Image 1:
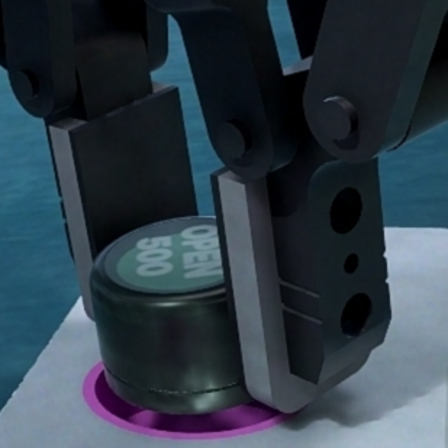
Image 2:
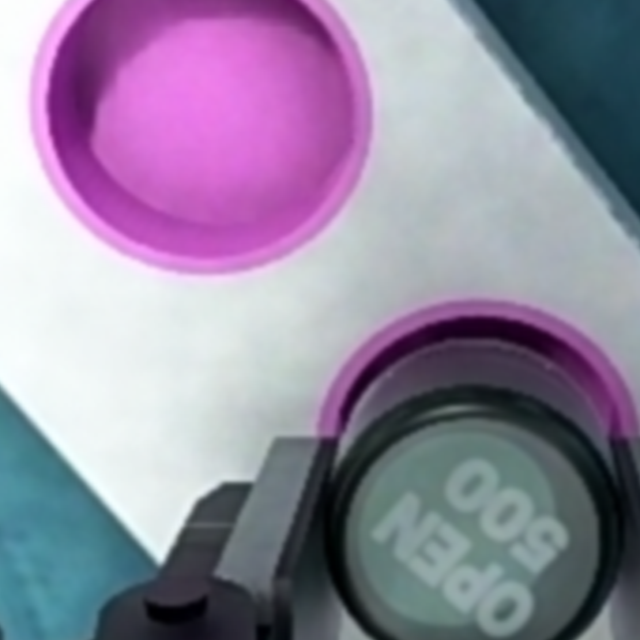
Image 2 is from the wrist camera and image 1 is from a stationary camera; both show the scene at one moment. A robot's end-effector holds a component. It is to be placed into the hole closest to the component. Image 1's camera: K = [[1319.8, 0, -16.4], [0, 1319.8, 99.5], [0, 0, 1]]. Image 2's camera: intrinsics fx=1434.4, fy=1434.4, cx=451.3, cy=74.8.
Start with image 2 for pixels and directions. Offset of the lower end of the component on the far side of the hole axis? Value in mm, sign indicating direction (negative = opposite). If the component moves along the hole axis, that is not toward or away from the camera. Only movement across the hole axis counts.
0
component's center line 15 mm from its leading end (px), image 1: (185, 276)
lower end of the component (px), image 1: (198, 361)
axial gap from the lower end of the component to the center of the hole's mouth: 4 mm
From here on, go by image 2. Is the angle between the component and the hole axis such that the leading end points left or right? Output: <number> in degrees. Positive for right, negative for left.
1
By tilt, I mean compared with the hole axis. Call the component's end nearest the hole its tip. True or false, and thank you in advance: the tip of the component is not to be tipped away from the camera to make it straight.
True
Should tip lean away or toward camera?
toward
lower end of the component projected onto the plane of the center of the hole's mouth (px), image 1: (200, 383)
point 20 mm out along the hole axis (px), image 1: (189, 263)
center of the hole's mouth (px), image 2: (478, 452)
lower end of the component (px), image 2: (475, 469)
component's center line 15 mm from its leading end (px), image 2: (474, 525)
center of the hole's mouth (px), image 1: (197, 382)
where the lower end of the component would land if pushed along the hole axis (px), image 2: (474, 453)
